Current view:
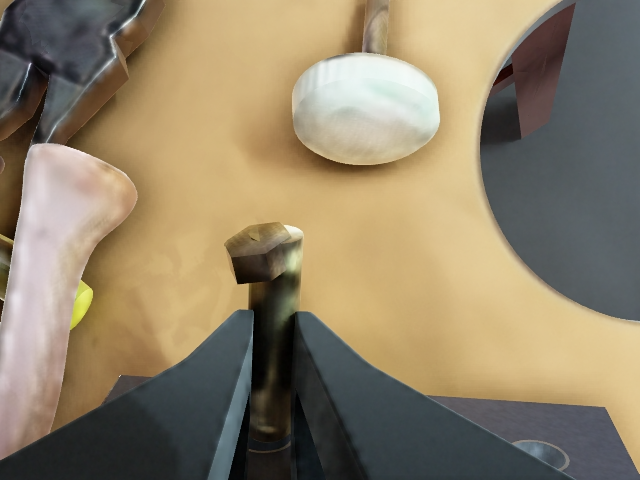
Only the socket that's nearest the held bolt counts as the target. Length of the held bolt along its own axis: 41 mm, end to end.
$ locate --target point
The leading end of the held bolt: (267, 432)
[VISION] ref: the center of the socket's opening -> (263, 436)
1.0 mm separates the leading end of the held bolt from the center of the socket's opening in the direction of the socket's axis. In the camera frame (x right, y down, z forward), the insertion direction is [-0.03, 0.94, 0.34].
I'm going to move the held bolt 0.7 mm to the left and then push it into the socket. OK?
Not yet. Swing the held bolt's tail end 5° further from the camera, pivoting on its leading end. Then make that move, and guide it straight in.

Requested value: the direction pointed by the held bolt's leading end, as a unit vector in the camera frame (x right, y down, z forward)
[-0.05, 0.91, 0.42]

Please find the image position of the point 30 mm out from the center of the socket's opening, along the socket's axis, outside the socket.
(265, 286)

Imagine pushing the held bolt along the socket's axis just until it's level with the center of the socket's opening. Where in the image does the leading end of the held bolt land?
(267, 436)
